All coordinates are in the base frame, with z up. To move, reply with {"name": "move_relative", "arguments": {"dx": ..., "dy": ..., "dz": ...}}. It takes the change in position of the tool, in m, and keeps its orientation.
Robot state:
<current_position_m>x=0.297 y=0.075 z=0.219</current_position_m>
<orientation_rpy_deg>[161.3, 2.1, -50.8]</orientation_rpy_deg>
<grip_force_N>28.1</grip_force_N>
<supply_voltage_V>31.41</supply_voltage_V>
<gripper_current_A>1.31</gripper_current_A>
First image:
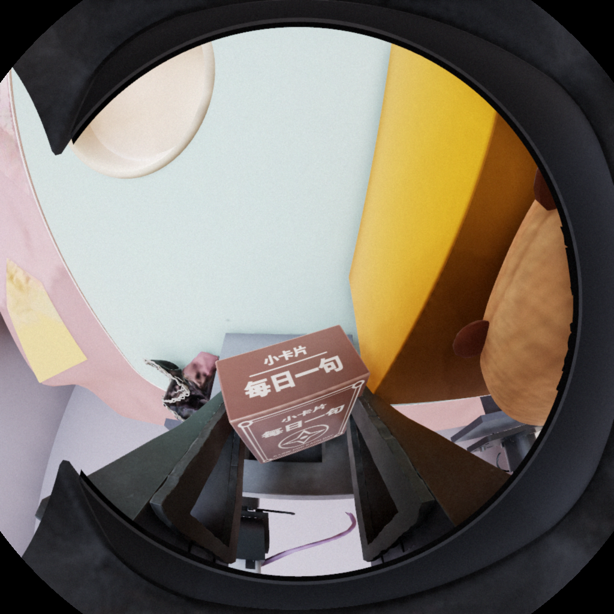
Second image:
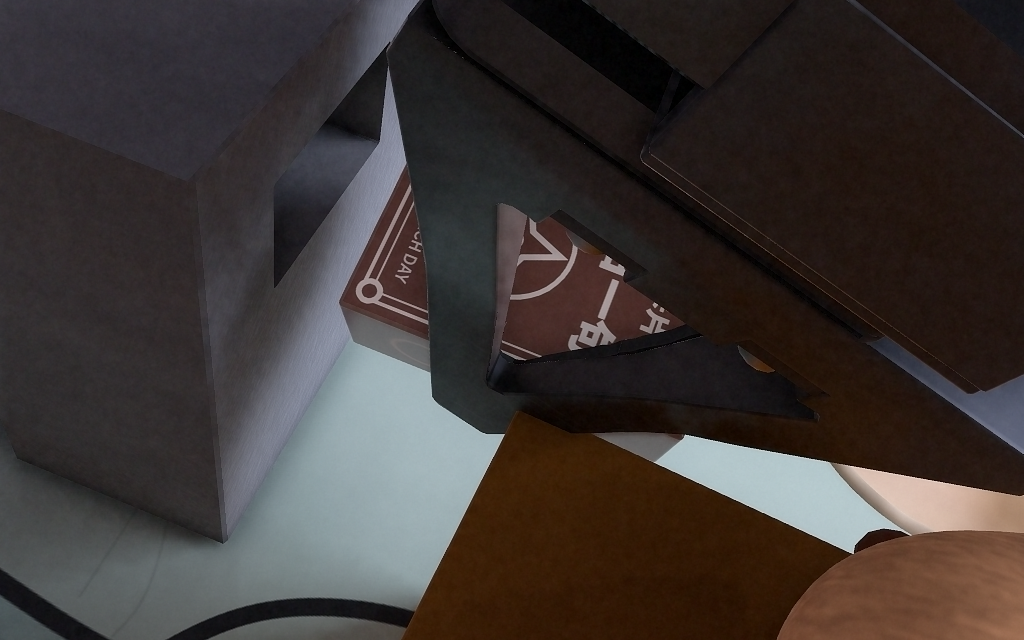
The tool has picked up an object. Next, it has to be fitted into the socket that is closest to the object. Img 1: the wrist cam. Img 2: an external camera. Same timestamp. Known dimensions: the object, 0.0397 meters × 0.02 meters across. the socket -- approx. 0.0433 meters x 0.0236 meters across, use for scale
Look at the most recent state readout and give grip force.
28.1 N
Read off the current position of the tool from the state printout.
x=0.297 y=0.075 z=0.219
